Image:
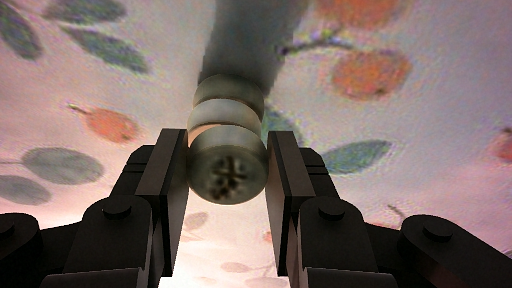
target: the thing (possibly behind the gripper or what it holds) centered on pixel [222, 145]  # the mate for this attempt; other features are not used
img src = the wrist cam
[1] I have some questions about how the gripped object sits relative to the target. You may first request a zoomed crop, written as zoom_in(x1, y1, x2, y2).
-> zoom_in(150, 70, 320, 240)
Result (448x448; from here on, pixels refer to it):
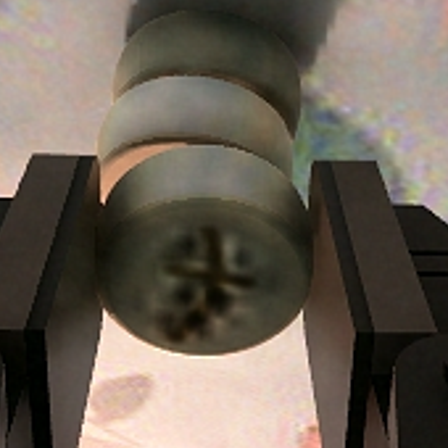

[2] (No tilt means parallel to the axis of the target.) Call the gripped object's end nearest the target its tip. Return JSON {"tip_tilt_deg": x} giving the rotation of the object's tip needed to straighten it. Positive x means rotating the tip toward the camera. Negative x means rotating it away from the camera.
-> {"tip_tilt_deg": 17}

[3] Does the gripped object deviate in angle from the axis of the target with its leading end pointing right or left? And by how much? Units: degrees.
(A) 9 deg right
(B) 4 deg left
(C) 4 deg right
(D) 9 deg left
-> B

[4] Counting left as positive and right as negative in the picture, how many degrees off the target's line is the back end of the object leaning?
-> -4°

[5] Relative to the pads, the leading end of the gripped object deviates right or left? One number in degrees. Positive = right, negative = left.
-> -1

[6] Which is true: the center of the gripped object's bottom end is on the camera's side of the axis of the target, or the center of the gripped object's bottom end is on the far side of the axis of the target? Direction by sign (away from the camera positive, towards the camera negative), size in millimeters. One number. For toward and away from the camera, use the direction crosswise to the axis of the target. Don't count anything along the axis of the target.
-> -5

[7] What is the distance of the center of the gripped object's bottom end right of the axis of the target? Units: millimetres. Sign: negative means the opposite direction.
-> +2

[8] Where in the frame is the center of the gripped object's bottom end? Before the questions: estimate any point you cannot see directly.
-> (204, 225)

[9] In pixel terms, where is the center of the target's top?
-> (189, 198)

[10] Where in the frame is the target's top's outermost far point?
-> (184, 250)

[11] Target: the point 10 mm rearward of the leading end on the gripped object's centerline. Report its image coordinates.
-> (204, 283)

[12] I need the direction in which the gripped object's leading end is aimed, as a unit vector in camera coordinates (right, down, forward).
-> [-0.05, -0.60, 0.80]

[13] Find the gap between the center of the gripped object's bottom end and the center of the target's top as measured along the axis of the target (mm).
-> 7 mm

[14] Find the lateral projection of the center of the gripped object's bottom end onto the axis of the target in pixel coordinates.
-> (183, 246)

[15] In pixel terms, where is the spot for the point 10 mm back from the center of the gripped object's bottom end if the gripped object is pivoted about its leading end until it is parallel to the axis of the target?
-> (195, 300)

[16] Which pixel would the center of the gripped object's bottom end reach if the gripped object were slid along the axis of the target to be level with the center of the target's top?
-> (210, 176)

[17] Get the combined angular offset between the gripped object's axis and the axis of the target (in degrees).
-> 18 deg
